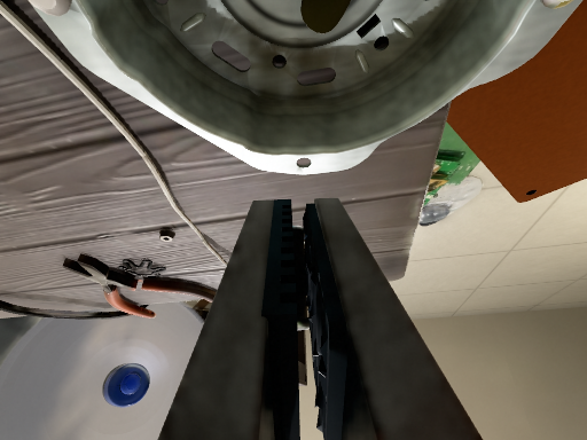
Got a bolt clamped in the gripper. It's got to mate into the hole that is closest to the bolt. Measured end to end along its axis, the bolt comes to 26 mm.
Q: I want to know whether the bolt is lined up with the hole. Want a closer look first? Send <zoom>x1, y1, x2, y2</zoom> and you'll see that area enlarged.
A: <zoom>110, 90, 390, 370</zoom>
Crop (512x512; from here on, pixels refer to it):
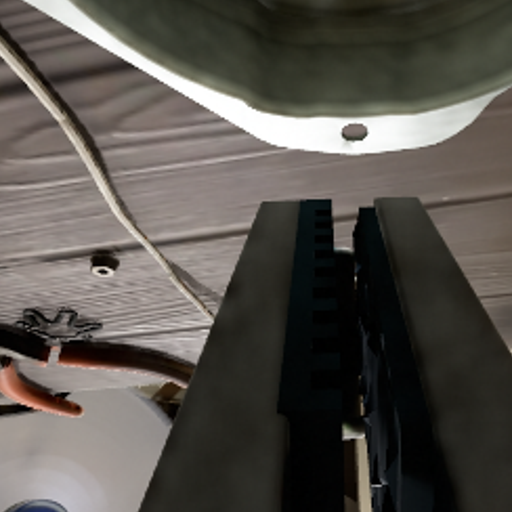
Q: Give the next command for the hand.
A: Tilt the bolt's back end 15.5° toward the viewer, pivoting on its leading end. Move the bolt 3.1 mm to the right and 0.5 mm toward the viewer. Then guide it straight in.
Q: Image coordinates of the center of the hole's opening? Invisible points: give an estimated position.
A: [354, 132]
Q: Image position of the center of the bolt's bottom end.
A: [340, 249]
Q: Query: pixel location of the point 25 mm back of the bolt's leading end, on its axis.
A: [346, 429]
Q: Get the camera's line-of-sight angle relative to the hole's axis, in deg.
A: 47.9°
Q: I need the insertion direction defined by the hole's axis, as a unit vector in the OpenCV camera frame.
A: [-0.03, -0.85, 0.52]
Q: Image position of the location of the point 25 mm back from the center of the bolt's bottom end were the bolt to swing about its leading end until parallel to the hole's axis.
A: [346, 424]
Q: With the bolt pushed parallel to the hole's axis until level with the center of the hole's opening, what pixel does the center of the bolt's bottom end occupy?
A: [336, 135]
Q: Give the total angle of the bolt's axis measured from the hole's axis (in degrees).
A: 15.5°
